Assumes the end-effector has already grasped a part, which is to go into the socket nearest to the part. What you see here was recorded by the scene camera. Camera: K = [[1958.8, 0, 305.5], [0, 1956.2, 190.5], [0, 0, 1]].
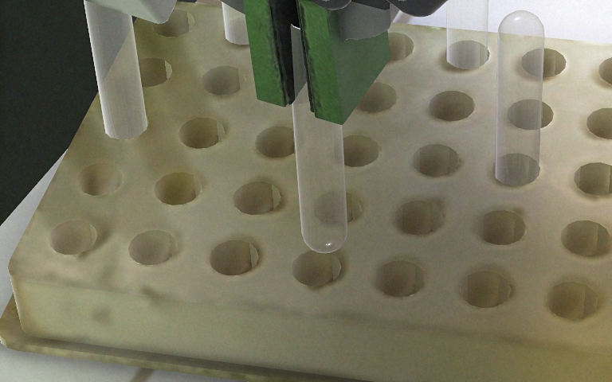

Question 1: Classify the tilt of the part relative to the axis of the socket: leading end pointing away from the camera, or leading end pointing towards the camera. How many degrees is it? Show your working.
Leading end at (325, 247)
30 mm back along its center line: (319, 156)
If it were straight, that would be at (320, 158)
The difference has a component of 2.7 px away from the camera
At about 2.89 px/mm, that's 2.7 / 2.89 = 0.9 mm
Its back end leans asin(0.9 / 30) = 2° that way, so its leading end points towards the camera
Answer: towards, 2 degrees
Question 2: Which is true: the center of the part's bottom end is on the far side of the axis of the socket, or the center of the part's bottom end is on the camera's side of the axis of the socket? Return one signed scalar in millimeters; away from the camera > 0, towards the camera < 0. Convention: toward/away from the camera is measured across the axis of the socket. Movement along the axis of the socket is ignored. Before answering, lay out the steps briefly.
Leading end at (325, 247), socket at (316, 268)
Gap along the axis ≈ 3.0 mm
Pushed straight in, it lands at (326, 255)
Its miss has a component of 12.1 px away from the camera
Scale that way ≈ 2.92 px/mm
Offset = 12.1 / 2.92 = 4.1 mm
Answer: 4.1
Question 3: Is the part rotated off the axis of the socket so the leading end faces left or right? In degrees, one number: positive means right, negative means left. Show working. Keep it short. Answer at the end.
Leading end at (325, 247)
30 mm back along its center line: (319, 156)
If it were straight, that would be at (320, 158)
The difference has a component of 0.0 px right
At about 4.22 px/mm, that's 0.0 / 4.22 = 0.0 mm
Its back end leans asin(0.0 / 30) = 0° that way
Answer: 0
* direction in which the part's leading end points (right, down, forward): [0.05, 0.74, 0.67]
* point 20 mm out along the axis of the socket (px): (312, 210)
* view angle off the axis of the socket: 44 degrees
